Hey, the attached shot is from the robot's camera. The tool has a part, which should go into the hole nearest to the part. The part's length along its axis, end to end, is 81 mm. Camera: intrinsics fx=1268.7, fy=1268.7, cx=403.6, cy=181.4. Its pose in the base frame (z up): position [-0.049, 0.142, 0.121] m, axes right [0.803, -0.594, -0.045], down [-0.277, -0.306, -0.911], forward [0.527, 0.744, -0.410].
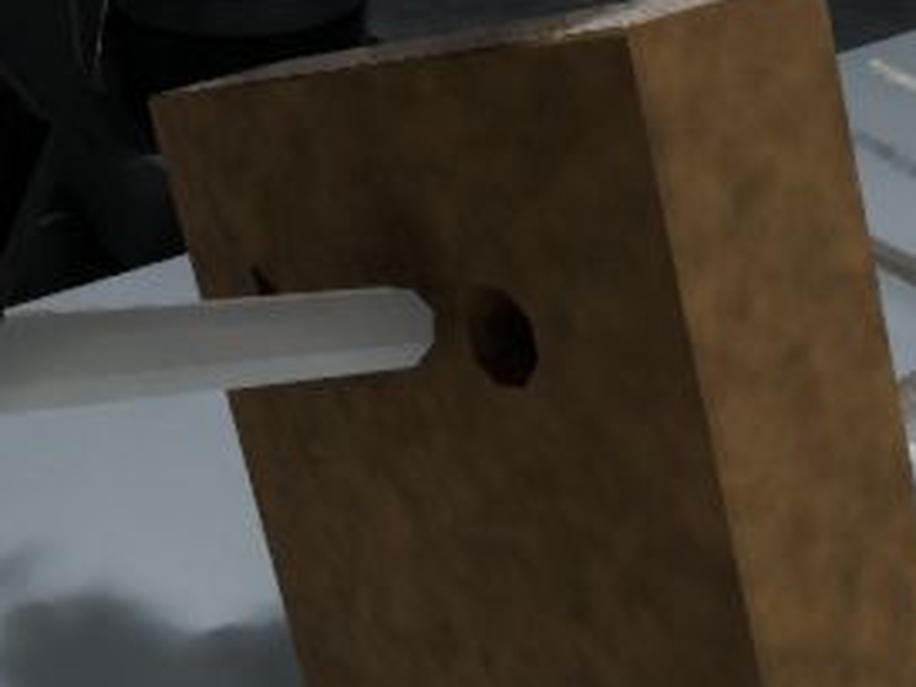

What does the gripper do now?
Tilt the part's rear end 11° toward the bottom of the picture and 23° further from the camera, pivoting on its leading end. Move the part 3.6 mm toward the bottom of the picture and 9.6 mm nearer to the camera. Then guide it straight in.
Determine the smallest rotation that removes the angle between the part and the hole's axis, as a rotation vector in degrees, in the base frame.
[0, -23, -11]
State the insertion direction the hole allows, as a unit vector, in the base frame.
[1.00, 0.00, 0.00]
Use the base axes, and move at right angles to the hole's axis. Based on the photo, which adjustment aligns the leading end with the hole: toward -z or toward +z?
+z
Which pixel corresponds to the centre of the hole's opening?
(499, 338)
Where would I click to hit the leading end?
(399, 328)
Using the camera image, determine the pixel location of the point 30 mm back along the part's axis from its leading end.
(81, 353)
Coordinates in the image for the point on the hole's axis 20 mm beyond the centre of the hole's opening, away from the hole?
(261, 444)
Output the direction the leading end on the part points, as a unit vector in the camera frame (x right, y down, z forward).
[0.63, 0.04, 0.77]
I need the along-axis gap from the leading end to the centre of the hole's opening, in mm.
1.9 mm
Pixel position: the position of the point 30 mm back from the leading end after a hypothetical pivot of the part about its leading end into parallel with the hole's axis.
(32, 482)
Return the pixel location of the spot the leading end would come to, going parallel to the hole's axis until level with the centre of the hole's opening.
(419, 320)
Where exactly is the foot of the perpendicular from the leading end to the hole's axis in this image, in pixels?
(479, 347)
